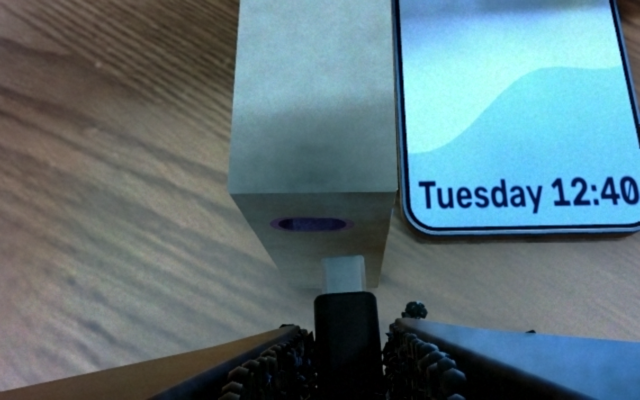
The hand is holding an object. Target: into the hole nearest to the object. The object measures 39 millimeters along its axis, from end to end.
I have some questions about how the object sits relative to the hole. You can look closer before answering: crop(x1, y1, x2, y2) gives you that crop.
crop(200, 150, 450, 400)
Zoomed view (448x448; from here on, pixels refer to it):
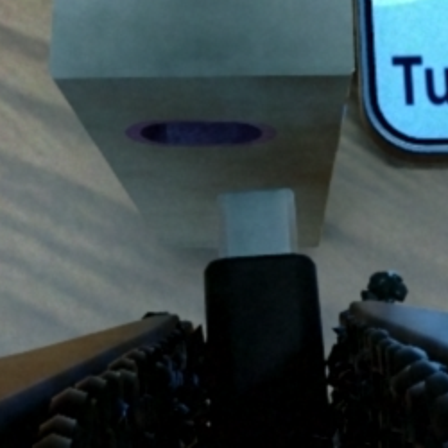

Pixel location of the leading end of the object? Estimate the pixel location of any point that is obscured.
x=254, y=192

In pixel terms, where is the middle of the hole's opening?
x=201, y=133

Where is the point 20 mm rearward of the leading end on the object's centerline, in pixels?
x=267, y=385

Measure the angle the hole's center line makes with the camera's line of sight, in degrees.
73°

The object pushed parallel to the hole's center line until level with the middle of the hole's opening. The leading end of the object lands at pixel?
x=254, y=142

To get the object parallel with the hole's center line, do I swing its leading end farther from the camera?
no

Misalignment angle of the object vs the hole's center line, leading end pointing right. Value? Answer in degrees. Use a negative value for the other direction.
-3

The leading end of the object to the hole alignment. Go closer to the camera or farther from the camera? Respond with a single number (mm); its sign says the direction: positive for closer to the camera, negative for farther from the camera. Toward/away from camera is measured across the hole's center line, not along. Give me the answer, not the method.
3.1

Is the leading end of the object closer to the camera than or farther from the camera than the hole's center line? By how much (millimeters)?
farther, 3.1 mm
